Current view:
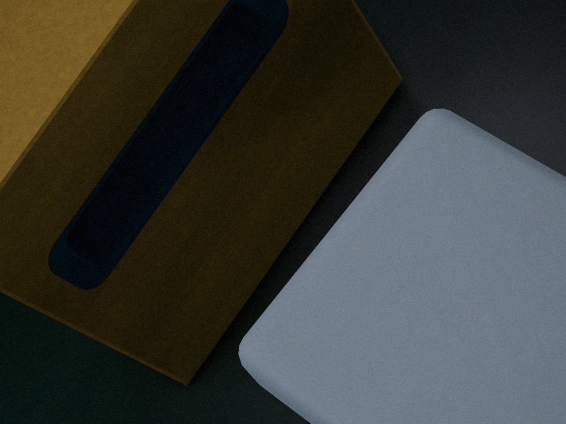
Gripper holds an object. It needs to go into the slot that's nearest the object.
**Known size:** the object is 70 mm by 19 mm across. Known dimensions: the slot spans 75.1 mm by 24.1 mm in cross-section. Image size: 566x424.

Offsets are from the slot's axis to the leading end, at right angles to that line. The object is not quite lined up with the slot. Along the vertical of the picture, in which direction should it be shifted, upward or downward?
Downward

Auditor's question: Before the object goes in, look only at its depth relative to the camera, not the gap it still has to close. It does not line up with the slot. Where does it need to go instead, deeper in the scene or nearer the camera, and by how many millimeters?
Deeper in the scene, 15 mm

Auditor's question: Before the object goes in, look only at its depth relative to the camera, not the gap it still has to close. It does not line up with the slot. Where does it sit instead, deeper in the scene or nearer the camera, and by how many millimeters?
Nearer the camera, 15 mm

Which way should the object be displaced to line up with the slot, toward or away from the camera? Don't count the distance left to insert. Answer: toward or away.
away

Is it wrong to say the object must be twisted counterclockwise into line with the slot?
No

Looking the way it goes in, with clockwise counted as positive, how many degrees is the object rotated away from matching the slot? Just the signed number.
+7.2
